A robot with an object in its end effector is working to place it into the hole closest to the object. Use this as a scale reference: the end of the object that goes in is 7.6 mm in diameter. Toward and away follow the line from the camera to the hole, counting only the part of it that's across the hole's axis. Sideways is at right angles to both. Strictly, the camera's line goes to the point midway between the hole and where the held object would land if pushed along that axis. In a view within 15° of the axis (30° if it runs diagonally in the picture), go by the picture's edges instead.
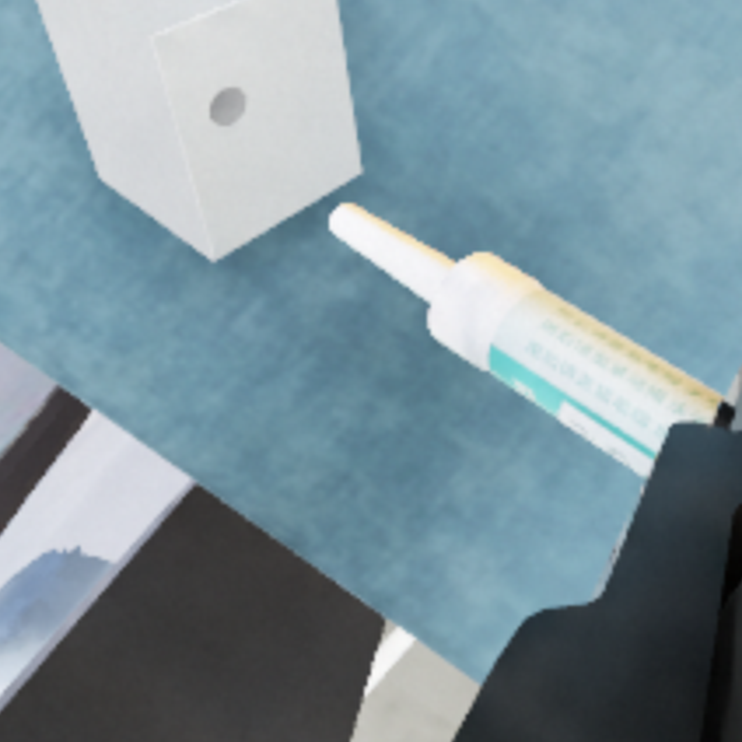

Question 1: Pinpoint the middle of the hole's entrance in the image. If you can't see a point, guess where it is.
[228, 106]
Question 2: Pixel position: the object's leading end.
[342, 218]
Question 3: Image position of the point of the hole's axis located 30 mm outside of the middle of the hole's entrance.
[328, 165]
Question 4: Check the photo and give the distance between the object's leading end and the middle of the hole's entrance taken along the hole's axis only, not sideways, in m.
0.039 m
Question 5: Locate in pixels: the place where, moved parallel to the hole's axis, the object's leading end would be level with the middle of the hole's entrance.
[212, 136]
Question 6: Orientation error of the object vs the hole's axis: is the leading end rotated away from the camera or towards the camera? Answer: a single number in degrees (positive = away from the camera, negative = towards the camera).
+1
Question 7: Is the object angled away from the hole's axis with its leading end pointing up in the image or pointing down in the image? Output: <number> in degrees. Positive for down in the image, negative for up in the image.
0
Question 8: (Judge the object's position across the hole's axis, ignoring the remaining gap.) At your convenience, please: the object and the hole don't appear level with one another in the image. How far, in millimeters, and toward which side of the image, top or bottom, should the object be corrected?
Toward the top, 7 mm
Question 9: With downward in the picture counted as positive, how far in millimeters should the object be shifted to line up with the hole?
-7 mm
